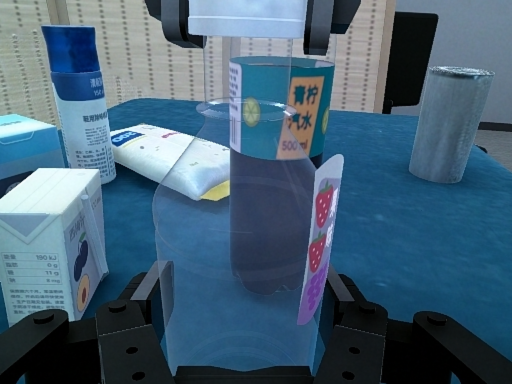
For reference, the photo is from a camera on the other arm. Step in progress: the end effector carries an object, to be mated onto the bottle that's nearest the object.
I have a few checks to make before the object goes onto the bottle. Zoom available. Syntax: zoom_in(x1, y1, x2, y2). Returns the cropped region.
zoom_in(160, 0, 350, 190)
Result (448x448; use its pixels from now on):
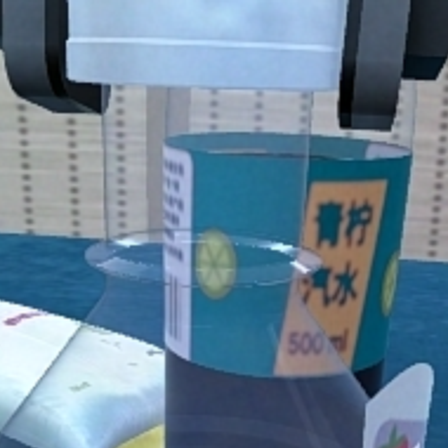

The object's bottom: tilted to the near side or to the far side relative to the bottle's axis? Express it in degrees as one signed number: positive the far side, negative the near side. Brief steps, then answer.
If it were straight, the object would be seen about 88° from end-on
It's seen about 89° from end-on
Its tail end leans 89 - 88 = 1° to the far side, so its bottom points to the near side
Final answer: -1
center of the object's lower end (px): (207, 84)
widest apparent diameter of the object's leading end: 277 px
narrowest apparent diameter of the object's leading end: 9 px
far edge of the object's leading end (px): (207, 81)
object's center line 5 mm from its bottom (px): (208, 38)
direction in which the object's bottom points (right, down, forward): [-0.03, 0.91, 0.42]
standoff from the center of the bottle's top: 18.8 mm
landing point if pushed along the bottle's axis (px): (203, 242)
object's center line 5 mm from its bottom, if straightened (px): (208, 38)
